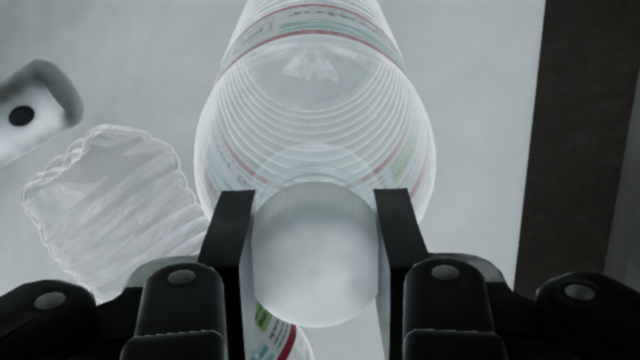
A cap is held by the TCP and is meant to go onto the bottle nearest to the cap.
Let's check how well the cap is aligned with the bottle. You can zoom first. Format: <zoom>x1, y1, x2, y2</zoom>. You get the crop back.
<zoom>230, 110, 450, 330</zoom>
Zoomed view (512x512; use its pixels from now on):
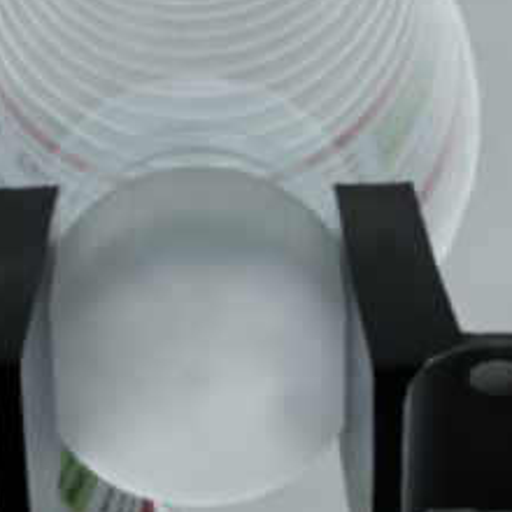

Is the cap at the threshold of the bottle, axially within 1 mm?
No
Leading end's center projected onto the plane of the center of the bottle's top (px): [198, 275]

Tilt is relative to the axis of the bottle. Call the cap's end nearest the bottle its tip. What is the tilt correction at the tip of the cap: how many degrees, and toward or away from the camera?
2° toward the camera
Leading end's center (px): [199, 310]
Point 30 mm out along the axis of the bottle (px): [203, 458]
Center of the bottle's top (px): [198, 273]
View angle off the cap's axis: 27 degrees
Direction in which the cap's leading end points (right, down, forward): [0.00, -0.37, 0.93]

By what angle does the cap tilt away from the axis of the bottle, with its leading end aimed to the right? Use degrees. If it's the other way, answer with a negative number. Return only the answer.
1

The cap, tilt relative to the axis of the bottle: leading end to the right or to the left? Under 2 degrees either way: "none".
none
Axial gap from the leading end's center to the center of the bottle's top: 6.6 mm
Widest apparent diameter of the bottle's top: 310 px
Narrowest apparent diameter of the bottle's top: 269 px
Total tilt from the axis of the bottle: 2 degrees
